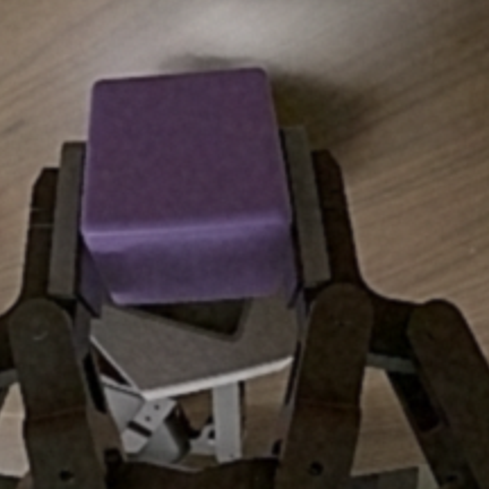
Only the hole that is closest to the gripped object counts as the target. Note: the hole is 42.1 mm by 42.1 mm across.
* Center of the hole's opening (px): x=188, y=256
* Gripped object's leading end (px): x=192, y=231
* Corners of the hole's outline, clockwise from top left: x=145, y=181, x=270, y=213, x=235, y=337, x=100, y=298
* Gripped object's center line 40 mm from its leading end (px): x=182, y=144
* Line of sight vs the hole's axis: 18°
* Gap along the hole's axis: 30.0 mm
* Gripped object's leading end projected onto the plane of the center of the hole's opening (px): x=193, y=264
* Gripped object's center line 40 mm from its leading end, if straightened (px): x=189, y=165
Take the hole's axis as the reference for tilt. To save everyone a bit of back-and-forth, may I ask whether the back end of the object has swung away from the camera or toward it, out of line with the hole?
Away
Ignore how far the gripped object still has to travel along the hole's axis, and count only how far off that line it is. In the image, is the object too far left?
No
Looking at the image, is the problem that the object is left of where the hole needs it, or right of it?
It's right of it.
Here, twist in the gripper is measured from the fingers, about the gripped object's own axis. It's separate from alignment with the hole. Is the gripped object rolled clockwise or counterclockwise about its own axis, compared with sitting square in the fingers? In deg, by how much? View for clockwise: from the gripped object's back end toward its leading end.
Counterclockwise, 1°
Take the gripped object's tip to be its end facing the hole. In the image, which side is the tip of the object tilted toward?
Right
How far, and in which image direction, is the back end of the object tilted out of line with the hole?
2° to the left
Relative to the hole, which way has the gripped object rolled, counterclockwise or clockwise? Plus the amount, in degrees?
Counterclockwise, 20°
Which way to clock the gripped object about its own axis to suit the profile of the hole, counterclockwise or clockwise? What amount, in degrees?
Clockwise, 20°
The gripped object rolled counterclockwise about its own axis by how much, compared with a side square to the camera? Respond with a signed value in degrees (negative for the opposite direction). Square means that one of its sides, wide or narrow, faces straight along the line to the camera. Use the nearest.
-4
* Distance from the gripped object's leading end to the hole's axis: 3.1 mm
